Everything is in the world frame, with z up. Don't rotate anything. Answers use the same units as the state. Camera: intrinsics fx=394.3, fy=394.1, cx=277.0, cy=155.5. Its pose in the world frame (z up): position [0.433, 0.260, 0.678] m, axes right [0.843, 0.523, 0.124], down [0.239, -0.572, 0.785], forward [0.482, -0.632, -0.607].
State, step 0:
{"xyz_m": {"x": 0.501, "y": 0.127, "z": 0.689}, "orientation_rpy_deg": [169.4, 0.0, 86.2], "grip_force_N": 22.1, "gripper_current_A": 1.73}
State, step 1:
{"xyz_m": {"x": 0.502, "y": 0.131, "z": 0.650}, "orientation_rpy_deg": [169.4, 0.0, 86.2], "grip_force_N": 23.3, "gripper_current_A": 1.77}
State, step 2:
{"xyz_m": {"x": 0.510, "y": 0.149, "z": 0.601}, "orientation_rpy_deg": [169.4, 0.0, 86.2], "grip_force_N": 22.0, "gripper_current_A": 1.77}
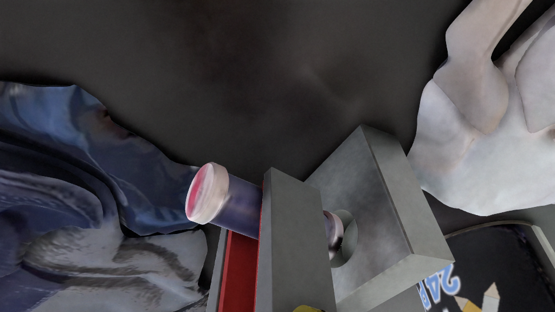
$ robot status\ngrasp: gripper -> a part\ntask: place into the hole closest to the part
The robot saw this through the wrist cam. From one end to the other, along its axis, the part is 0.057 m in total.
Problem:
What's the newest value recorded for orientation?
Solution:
[169.4, 0.0, 86.2]
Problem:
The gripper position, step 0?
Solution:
{"x": 0.501, "y": 0.127, "z": 0.689}
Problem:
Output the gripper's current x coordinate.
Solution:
0.510
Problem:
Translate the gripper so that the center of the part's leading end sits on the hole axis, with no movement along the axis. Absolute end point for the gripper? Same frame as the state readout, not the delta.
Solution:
{"x": 0.510, "y": 0.143, "z": 0.596}
